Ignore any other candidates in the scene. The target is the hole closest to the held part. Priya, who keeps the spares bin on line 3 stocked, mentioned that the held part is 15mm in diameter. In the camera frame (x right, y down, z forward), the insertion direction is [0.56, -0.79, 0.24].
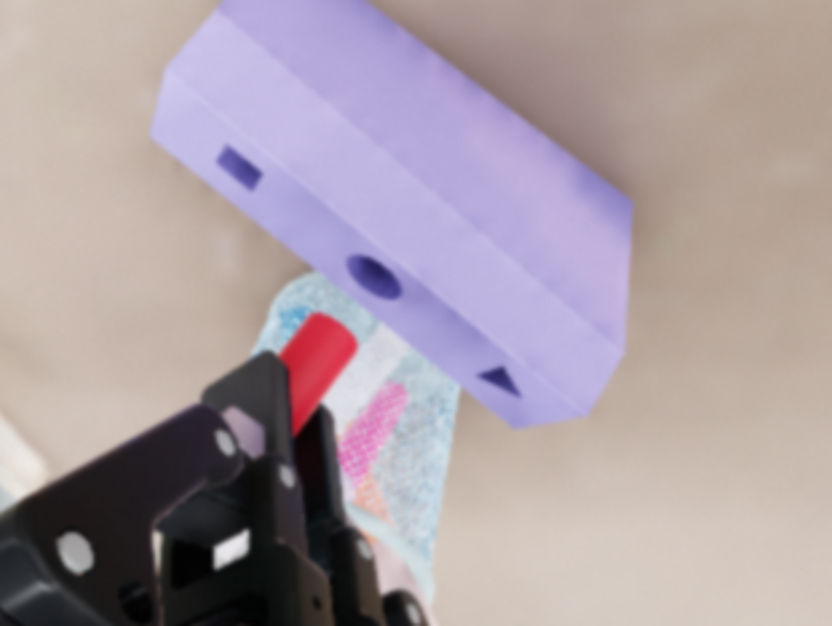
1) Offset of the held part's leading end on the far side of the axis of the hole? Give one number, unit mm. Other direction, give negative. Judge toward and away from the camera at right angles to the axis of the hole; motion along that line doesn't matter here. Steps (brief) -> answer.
Leading end at (335,329), hole at (373,277)
Gap along the axis ≈ 18.1 mm
Pushed straight in, it lands at (374,274)
Its miss has a component of 3.0 px to the near side
Scale that way ≈ 1.85 px/mm
Offset = 3.0 / 1.85 = 1.6 mm
Final answer: -1.6

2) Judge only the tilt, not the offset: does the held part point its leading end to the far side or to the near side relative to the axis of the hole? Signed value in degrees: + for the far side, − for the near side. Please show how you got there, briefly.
Leading end at (335,329)
10 mm back along its center line: (312,360)
If it were straight, that would be at (313,361)
The difference has a component of 0.7 px to the far side
At about 1.39 px/mm, that's 0.7 / 1.39 = 0.5 mm
Its rear end leans asin(0.5 / 10) = 3° that way, so its leading end points to the near side
Final answer: -3

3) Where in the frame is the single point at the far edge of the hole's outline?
(365,289)

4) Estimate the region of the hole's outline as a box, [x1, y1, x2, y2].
[346, 254, 402, 299]

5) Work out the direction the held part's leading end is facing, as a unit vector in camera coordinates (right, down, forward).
[0.59, -0.79, 0.19]

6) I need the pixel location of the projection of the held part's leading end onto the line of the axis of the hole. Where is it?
(335,332)
